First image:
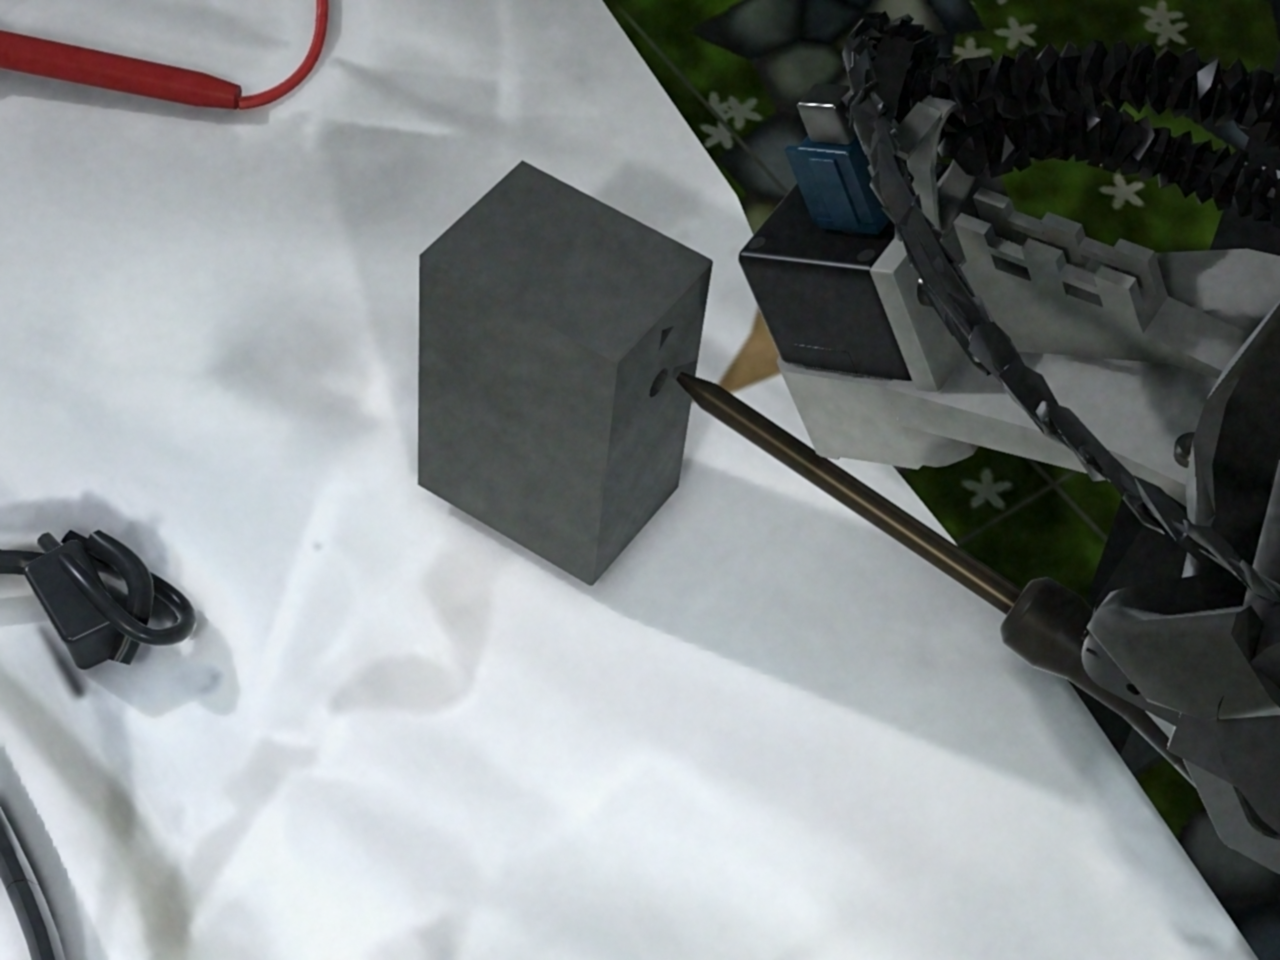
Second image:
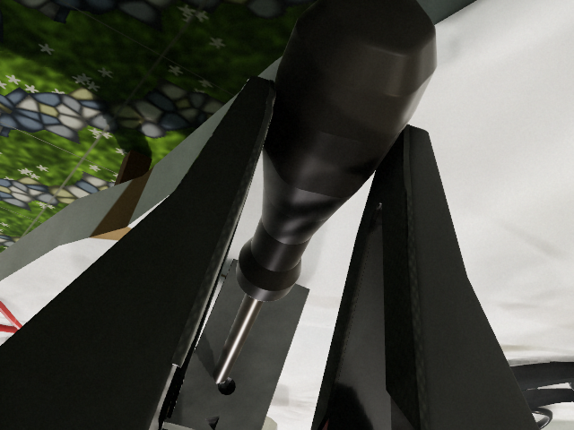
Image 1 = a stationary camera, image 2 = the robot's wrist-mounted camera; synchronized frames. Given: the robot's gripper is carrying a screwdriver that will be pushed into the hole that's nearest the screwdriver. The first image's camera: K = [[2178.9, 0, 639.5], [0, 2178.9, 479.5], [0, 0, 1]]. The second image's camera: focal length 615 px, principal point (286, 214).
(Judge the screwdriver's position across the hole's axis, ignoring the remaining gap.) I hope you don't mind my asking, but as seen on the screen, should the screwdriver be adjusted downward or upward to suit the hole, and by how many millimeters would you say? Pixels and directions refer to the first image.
Downward, 3.0 mm

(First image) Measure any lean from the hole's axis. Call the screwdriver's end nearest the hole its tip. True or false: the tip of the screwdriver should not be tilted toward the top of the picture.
True

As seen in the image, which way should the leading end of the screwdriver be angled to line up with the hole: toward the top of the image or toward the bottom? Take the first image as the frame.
bottom

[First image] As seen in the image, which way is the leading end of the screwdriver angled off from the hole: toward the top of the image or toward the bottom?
top

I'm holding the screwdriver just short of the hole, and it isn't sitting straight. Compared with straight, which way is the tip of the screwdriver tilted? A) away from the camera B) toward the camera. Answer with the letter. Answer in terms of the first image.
B

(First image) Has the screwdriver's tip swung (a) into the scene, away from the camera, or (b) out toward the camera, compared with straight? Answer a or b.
b

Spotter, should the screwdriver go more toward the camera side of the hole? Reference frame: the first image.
Yes

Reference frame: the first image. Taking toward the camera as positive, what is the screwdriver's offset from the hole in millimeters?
-2.4 mm

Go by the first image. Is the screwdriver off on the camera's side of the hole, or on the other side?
the other side
